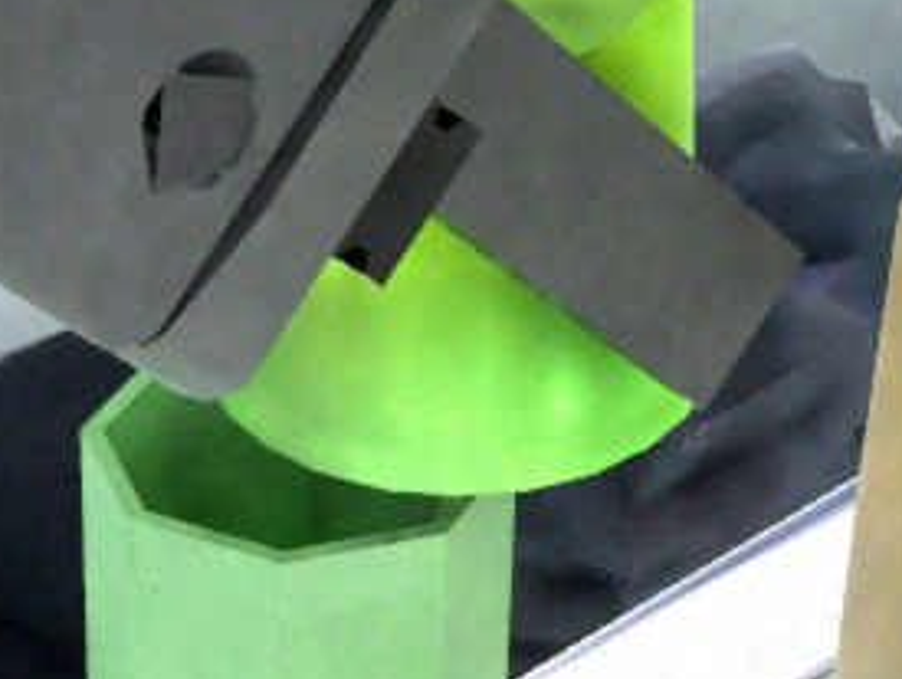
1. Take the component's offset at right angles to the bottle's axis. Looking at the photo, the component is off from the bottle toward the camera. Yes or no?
No
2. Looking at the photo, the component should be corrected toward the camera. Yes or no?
Yes
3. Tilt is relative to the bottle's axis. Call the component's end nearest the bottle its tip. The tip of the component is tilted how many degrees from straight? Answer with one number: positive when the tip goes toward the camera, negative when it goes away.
-4°
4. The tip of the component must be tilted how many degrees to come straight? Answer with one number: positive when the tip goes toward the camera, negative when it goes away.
+4°
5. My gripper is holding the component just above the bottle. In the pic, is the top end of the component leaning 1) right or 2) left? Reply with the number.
2
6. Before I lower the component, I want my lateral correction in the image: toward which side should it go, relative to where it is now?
The left.
